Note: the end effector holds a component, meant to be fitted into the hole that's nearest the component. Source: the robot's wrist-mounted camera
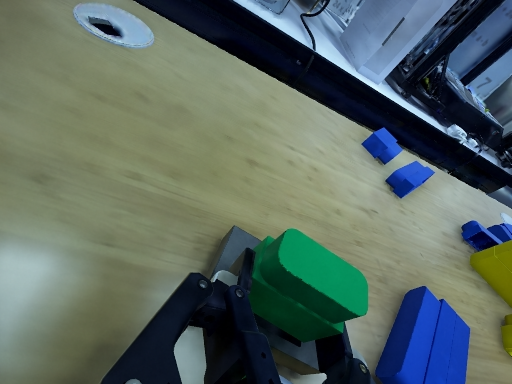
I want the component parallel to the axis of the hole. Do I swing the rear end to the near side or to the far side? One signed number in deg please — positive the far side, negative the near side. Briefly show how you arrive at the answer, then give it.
Leading end at (272, 298)
50 mm back along its center line: (317, 275)
If it were straight, that would be at (316, 275)
The difference has a component of 0.4 px to the far side
At about 1.25 px/mm, that's 0.4 / 1.25 = 0.3 mm
Its rear end leans asin(0.3 / 50) = 0° that way
Answer: 0

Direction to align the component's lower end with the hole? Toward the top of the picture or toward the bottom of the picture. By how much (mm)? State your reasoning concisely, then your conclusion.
Leading end at (272, 298), hole at (267, 304)
Gap along the axis ≈ 10.2 mm
Pushed straight in, it lands at (265, 302)
Its miss has a component of 3.0 px toward the top of the picture
Scale that way ≈ 1.48 px/mm
Offset = 3.0 / 1.48 = 2.0 mm
Answer: down, 2.0 mm

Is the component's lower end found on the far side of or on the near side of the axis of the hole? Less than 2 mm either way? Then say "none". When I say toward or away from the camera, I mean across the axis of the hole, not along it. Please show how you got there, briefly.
Leading end at (272, 298), hole at (267, 304)
Gap along the axis ≈ 10.2 mm
Pushed straight in, it lands at (265, 302)
Its miss has a component of 1.2 px to the near side
Scale that way ≈ 1.16 px/mm
Offset = 1.2 / 1.16 = 1.0 mm
Answer: none

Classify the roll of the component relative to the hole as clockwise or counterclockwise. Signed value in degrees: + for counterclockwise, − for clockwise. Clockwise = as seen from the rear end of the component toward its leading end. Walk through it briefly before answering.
Across its leading end, its midline runs from (235, 275) to (308, 320)
Matched to the hole, that would run from (234, 277) to (308, 318)
So it's rolled about 3° clockwise
Answer: -3
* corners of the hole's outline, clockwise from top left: (237, 264), (307, 302), (300, 347), (221, 306)
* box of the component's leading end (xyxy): [225, 257, 311, 343]
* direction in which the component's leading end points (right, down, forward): [-0.46, 0.55, 0.69]
